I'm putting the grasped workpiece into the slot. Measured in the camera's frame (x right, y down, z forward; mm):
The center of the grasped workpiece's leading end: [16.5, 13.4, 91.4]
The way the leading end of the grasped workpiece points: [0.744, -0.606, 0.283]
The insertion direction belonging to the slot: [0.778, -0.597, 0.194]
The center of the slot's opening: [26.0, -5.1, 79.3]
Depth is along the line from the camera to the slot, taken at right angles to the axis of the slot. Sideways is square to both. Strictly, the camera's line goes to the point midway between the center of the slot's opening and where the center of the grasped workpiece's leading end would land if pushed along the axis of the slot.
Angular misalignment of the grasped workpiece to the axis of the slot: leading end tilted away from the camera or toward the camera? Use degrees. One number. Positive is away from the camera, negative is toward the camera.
5
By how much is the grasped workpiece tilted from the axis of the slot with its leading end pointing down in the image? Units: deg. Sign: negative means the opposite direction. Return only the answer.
-3
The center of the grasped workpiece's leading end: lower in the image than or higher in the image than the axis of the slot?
Lower
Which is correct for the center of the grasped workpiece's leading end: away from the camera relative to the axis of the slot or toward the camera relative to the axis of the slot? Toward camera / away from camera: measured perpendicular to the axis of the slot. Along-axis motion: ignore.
Away
